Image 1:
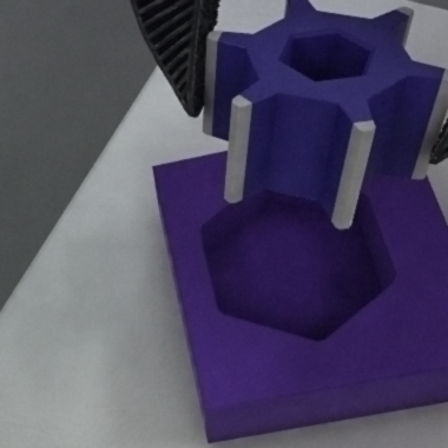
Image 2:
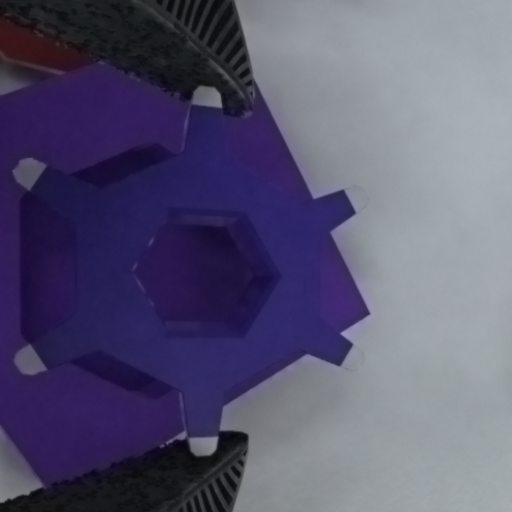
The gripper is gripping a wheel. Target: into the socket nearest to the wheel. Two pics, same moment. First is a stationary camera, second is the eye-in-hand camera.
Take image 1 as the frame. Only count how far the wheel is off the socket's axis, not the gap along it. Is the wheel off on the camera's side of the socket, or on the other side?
the other side
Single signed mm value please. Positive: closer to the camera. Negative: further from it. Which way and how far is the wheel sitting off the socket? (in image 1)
-6
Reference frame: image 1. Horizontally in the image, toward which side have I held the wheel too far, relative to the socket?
The right.
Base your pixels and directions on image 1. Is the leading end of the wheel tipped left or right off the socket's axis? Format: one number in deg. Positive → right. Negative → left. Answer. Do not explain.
-2
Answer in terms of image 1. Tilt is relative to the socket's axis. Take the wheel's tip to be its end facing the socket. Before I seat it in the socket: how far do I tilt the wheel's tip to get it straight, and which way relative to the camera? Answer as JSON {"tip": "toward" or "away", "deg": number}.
{"tip": "away", "deg": 14}
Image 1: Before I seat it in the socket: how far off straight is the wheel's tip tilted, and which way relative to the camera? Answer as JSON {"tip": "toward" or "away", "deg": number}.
{"tip": "toward", "deg": 14}
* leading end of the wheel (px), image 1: (309, 151)
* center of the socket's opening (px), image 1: (294, 252)
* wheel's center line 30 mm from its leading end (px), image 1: (323, 73)
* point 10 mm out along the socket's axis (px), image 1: (296, 239)
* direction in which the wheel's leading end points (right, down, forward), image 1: [0.08, 0.65, 0.75]
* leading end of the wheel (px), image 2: (195, 273)
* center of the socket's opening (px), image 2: (152, 272)
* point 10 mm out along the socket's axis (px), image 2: (162, 272)
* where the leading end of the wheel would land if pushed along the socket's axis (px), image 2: (132, 272)
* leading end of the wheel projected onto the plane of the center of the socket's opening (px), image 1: (298, 240)
